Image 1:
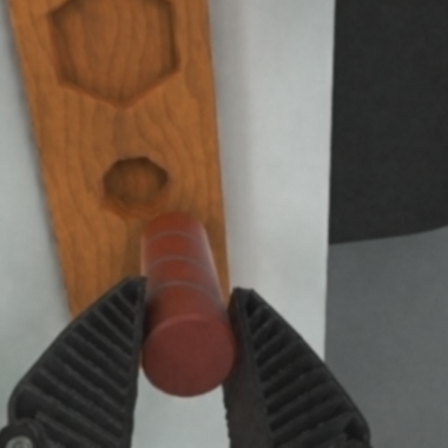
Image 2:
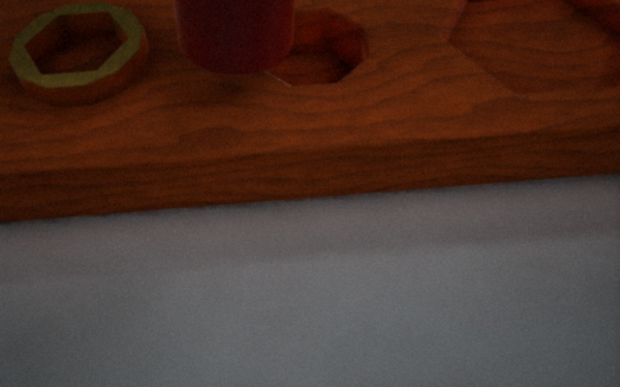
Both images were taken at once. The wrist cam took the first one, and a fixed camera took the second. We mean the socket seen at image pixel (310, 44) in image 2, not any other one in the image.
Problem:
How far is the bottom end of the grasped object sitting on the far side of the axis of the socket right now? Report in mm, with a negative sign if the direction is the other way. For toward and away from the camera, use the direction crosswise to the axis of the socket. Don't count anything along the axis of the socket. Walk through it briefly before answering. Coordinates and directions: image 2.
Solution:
Image 2: leading end at (236, 40), socket at (310, 44)
Image 1: leading end at (173, 240), socket at (135, 189)
Let g be the gap along the axis, d the offset away from image 2's camera, and s the offset to the right in image 2
s ≈ -16.5 mm
In image 2 it looks 1.6 mm out along the axis: 0.77 g + 0.64 d + 0.05 s = 1.6
In image 1 it looks 13.5 mm across the axis (right is positive): -0.99 d - 0.13 s = 13.5
Solving: g = 12.7 mm, d = -11.5 mm
=> -11.5

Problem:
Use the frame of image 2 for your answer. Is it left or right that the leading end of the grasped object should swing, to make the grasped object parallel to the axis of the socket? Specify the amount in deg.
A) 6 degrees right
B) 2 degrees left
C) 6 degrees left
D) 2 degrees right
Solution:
A

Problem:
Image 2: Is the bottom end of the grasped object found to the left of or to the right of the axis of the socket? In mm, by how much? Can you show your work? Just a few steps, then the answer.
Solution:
Leading end at (236, 40), socket at (310, 44)
Gap along the axis ≈ 12.6 mm
Pushed straight in, it lands at (243, 84)
Its miss has a component of 70.8 px left
Scale that way ≈ 4.28 px/mm
Offset = 70.8 / 4.28 = 16.5 mm
=> 16.5 mm left

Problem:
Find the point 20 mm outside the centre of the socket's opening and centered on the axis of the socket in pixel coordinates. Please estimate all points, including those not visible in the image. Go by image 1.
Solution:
(136, 216)

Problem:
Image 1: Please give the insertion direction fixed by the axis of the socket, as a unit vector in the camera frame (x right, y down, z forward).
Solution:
[-0.11, -0.32, 0.94]

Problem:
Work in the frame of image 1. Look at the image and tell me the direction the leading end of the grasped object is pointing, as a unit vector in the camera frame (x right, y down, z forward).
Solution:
[-0.10, -0.21, 0.97]

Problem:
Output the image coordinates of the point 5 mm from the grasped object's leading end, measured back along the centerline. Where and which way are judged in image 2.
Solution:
(235, 20)

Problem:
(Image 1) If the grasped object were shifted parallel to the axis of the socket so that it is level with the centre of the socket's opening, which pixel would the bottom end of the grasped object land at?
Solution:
(171, 222)
